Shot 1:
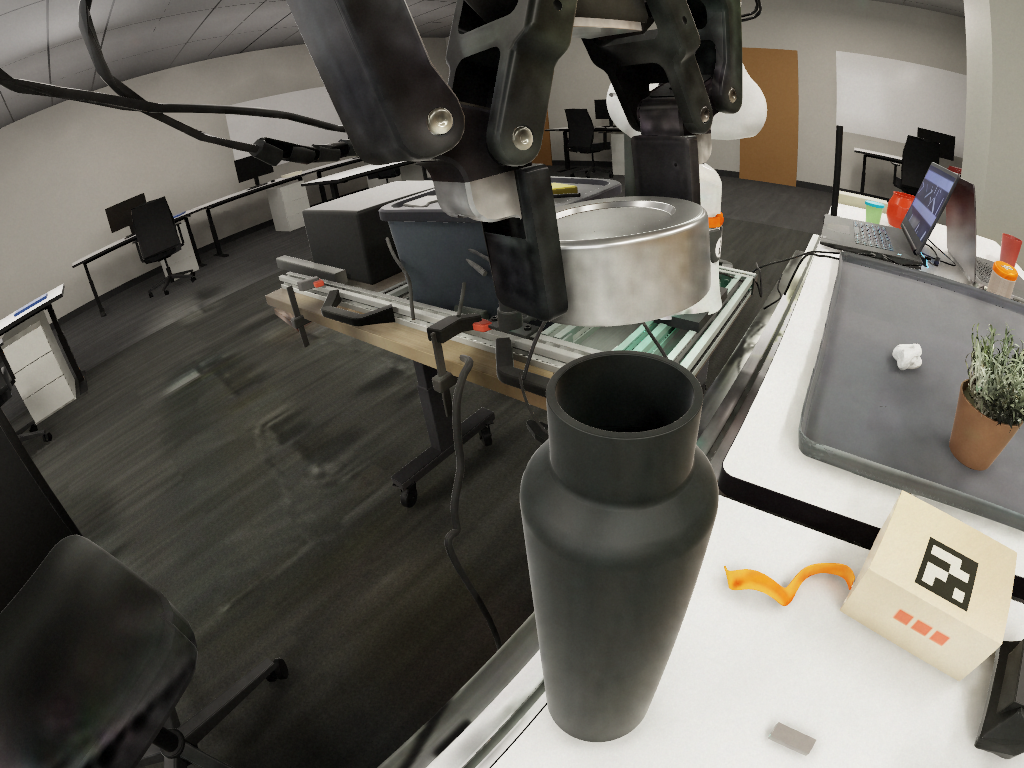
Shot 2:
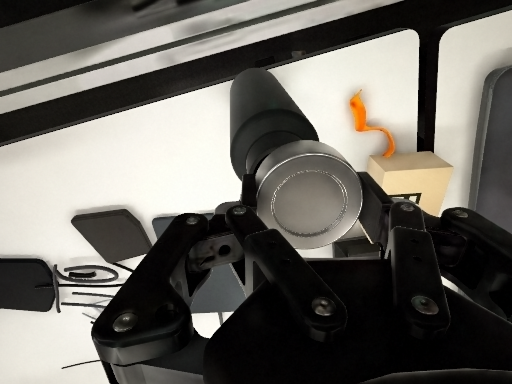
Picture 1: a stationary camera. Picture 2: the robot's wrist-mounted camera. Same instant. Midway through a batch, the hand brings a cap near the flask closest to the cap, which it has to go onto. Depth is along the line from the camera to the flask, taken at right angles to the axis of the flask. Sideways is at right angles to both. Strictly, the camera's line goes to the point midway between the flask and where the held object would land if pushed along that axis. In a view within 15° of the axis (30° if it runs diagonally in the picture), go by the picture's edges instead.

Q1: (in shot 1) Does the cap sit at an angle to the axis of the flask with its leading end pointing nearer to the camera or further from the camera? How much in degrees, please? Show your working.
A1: If it were straight, the cap would be seen about 69° from end-on
It's seen about 70° from end-on
Its back end leans 70 - 69 = 1° further from the camera, so its leading end points nearer to the camera
So: 1° nearer

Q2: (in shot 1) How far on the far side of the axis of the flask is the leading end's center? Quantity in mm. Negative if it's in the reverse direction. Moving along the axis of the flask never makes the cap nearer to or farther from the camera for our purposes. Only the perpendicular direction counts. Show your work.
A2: Shot 1: leading end at (615, 286), flask at (624, 388)
Shot 2: leading end at (302, 187), flask at (283, 179)
Let g be the gap along the axis, d the offset away from shot 1's camera, and s the offset to the right in shot 1
s ≈ -3.1 mm
In shot 1 it looks 29.8 mm out along the axis: 0.84 g + 0.55 d + 0.01 s = 29.8
In shot 2 it looks 8.5 mm across the axis (right is positive): 0.92 d + 0.39 s = 8.5
Solving: g = 28.6 mm, d = 10.6 mm
So: 10.6

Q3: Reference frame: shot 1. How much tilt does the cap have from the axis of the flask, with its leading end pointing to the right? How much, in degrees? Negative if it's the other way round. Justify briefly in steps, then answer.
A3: Leading end at (615, 286)
20 mm back along its center line: (607, 220)
If it were straight, that would be at (613, 220)
The difference has a component of 6.7 px to the left
At about 3.56 px/mm, that's 6.7 / 3.56 = 1.9 mm
Its back end leans asin(1.9 / 20) = 5° that way, so its leading end points to the right
So: 5
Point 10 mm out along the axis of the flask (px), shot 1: (625, 359)
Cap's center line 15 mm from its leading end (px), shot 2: (307, 199)
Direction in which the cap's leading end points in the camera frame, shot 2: [-0.02, -0.43, 0.90]
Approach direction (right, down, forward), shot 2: [-0.08, -0.50, 0.86]
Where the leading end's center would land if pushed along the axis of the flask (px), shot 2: (293, 166)
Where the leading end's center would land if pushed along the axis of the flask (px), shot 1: (615, 370)

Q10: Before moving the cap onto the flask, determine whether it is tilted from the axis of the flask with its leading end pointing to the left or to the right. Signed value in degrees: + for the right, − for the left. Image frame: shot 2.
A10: 1
